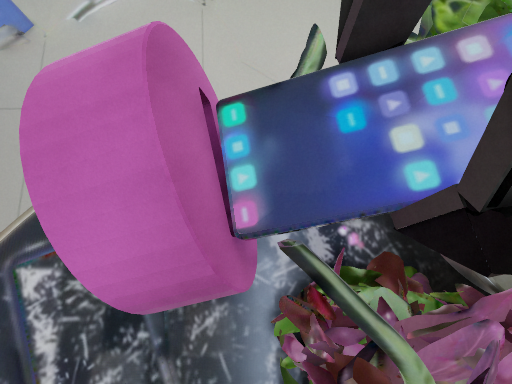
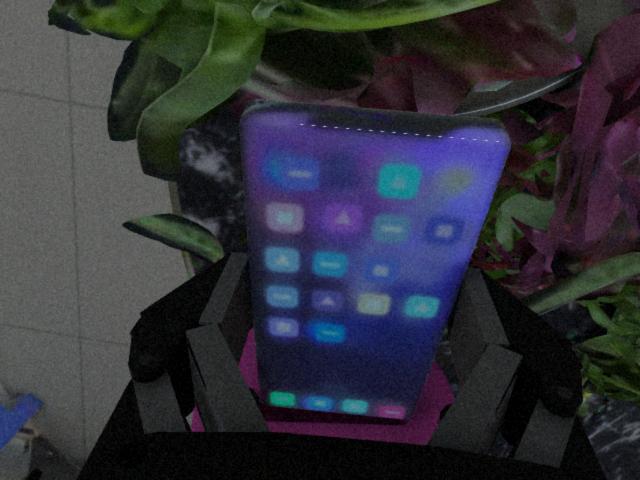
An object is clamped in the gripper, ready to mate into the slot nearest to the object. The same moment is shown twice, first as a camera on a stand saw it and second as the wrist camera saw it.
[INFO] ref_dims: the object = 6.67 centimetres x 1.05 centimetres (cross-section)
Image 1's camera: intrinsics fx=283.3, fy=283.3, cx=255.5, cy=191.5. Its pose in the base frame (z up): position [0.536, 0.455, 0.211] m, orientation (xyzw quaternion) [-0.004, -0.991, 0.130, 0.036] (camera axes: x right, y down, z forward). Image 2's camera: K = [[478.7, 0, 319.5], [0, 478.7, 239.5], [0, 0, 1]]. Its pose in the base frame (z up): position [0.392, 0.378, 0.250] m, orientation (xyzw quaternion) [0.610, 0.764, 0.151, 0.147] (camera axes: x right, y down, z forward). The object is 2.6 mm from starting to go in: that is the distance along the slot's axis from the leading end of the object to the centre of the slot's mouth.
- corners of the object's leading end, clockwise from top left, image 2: [264, 385], [409, 399], [410, 421], [260, 406]
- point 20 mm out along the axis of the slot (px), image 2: [324, 380]
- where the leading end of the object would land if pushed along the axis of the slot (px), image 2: [335, 406]
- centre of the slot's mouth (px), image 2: [325, 406]
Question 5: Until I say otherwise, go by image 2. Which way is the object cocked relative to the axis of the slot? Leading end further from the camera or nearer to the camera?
further
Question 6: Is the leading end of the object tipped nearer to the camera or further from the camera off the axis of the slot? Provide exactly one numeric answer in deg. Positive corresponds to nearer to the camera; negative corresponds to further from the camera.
-2
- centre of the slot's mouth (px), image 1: [219, 160]
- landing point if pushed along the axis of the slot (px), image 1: [221, 170]
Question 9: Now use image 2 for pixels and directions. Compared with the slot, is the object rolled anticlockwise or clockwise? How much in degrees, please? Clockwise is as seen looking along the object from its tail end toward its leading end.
clockwise, 2 deg
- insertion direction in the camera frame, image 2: [0.02, 0.76, 0.65]
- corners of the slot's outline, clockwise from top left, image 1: [198, 84], [210, 101], [240, 238], [231, 236]
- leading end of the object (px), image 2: [335, 403]
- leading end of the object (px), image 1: [226, 168]
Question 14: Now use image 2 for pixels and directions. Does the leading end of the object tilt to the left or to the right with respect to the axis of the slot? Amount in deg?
left, 4 deg
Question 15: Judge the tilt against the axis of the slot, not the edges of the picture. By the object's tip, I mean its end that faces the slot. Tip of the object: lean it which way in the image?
Right
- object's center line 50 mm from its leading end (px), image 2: [345, 333]
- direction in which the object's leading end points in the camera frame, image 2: [-0.05, 0.74, 0.67]
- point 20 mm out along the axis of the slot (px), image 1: [260, 148]
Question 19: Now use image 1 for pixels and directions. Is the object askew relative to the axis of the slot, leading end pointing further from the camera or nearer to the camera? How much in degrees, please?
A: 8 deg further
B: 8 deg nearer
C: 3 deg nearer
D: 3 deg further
D
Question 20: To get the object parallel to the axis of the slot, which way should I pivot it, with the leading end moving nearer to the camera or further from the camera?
nearer
